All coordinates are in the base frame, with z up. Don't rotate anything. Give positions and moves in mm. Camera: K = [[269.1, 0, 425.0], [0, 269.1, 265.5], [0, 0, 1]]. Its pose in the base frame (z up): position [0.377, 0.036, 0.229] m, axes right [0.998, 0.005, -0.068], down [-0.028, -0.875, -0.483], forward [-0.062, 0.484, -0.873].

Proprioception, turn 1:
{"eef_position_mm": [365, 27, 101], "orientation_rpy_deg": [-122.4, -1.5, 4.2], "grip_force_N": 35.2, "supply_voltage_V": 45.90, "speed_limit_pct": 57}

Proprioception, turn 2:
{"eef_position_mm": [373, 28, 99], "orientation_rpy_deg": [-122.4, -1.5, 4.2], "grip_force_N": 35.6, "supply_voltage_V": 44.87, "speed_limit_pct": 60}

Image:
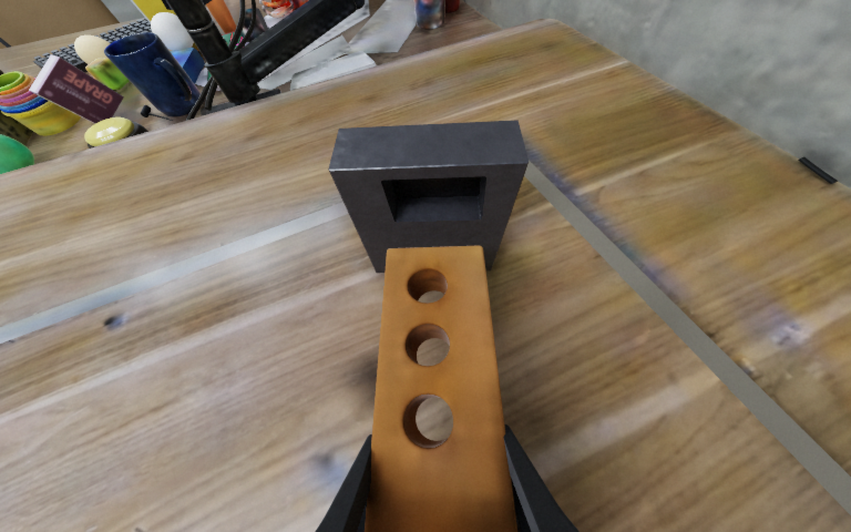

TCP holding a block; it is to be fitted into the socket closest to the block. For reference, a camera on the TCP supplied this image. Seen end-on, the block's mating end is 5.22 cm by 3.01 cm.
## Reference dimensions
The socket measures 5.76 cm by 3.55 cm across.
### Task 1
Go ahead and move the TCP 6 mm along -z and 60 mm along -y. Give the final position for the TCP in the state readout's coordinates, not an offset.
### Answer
[373, -32, 93]
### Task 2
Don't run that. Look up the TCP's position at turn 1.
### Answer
[365, 27, 101]
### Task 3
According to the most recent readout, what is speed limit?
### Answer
60%
